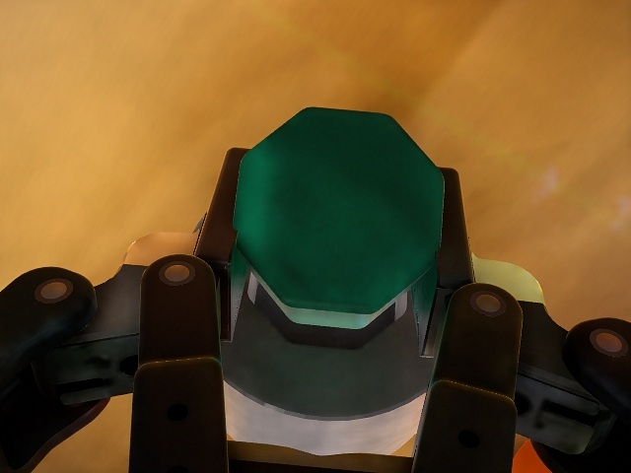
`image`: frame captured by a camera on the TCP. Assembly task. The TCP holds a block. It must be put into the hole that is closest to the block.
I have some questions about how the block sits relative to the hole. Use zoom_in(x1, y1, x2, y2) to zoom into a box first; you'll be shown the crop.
zoom_in(120, 0, 510, 390)
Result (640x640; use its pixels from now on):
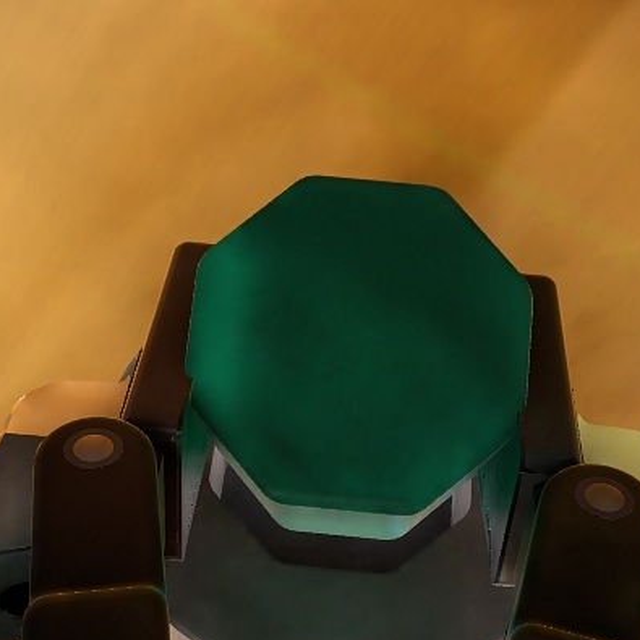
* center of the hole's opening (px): (343, 451)
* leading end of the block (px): (352, 401)
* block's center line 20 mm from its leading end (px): (355, 371)
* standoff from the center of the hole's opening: 14 mm
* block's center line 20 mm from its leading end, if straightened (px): (363, 317)
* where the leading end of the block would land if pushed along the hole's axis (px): (345, 451)
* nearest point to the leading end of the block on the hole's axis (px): (349, 401)

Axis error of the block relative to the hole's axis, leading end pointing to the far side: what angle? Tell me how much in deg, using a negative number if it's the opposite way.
22

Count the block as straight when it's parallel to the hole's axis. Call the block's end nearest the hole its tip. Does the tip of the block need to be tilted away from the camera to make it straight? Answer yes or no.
no
